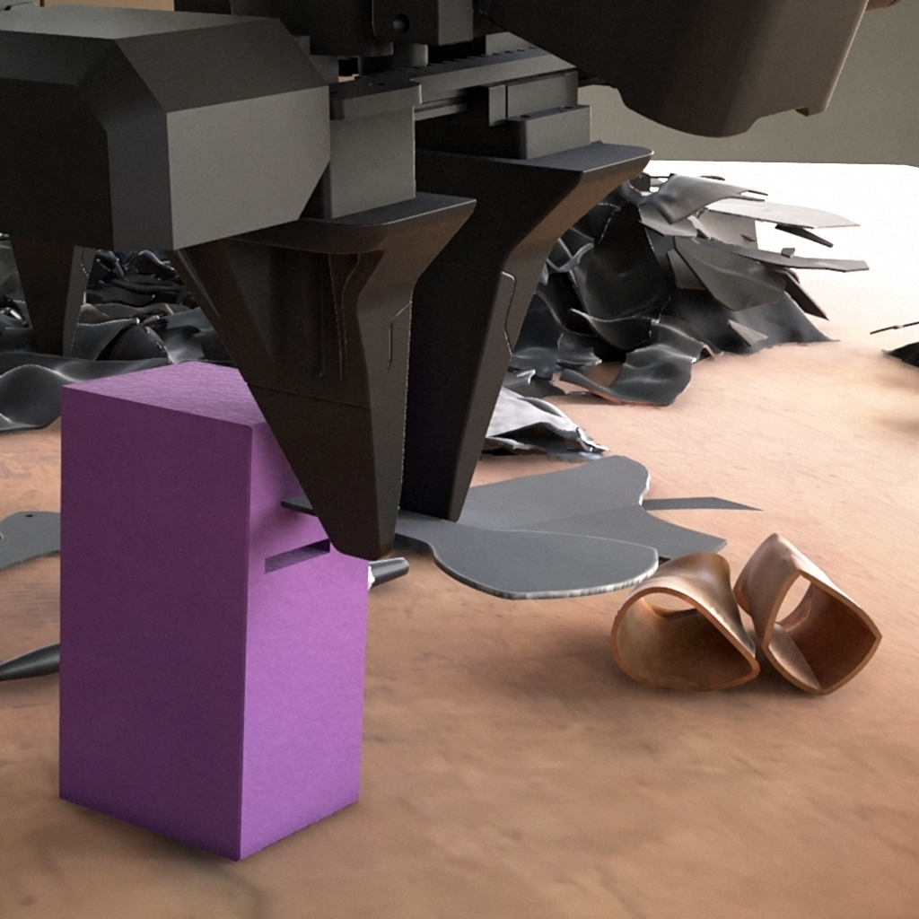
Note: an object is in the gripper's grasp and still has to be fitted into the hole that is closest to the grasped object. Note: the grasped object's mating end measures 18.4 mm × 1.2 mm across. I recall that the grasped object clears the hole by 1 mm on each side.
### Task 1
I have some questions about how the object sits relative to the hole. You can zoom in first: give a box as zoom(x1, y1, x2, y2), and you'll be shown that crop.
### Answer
zoom(120, 220, 580, 680)
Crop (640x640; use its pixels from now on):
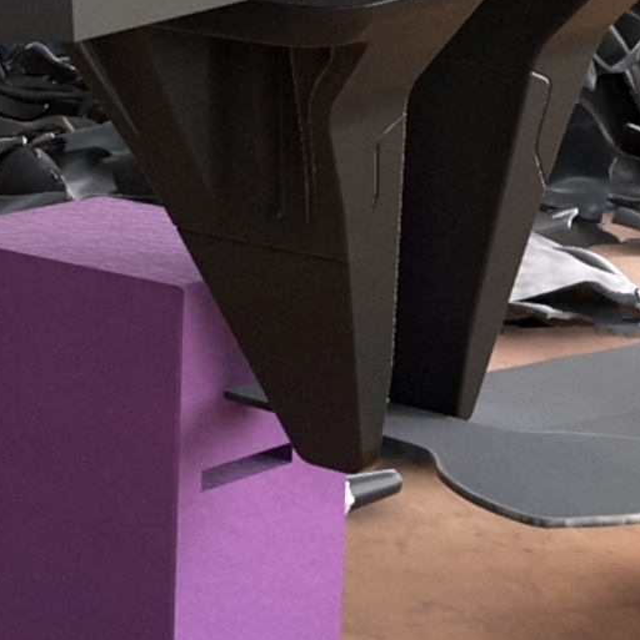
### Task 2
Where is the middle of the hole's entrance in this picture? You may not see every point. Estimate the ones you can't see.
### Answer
[247, 466]
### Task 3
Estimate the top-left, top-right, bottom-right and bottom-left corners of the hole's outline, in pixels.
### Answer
[201, 470], [293, 441], [292, 462], [201, 492]
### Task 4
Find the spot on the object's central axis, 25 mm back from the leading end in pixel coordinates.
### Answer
[399, 425]
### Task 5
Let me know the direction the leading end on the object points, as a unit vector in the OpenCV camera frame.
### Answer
[-0.81, -0.19, 0.56]
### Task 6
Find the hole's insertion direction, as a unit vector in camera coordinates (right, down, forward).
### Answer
[-0.83, -0.17, 0.53]
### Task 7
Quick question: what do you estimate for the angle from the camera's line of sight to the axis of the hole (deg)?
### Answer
54
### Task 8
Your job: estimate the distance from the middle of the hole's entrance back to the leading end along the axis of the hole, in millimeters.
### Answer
0.7
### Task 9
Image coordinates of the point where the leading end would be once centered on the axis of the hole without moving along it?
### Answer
[252, 467]
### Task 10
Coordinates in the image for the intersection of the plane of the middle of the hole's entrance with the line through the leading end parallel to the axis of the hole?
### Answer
[251, 386]
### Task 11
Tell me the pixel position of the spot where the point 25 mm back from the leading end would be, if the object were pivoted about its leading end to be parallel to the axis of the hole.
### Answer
[402, 421]
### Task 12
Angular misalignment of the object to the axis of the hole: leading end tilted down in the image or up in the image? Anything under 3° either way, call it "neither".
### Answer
neither
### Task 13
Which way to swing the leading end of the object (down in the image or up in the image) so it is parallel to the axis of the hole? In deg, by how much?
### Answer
1° down
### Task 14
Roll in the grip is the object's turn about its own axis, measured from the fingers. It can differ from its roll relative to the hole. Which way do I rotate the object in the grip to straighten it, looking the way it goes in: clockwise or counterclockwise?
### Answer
counterclockwise
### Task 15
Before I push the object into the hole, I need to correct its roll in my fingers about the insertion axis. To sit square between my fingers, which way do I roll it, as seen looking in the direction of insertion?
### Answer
Counterclockwise
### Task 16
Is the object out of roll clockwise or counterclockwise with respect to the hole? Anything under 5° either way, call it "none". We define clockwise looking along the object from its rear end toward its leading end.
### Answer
none
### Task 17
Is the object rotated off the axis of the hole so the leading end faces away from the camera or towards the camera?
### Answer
Away
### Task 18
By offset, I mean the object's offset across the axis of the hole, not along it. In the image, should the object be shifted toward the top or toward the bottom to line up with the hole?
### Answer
Toward the bottom
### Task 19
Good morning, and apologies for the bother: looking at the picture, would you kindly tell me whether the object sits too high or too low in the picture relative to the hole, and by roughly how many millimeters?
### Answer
Too high, by 10.9 mm
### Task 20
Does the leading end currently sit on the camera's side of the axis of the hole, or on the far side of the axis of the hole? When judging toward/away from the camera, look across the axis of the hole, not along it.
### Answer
Camera's side
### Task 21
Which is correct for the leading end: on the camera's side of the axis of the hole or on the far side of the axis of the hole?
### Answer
Camera's side
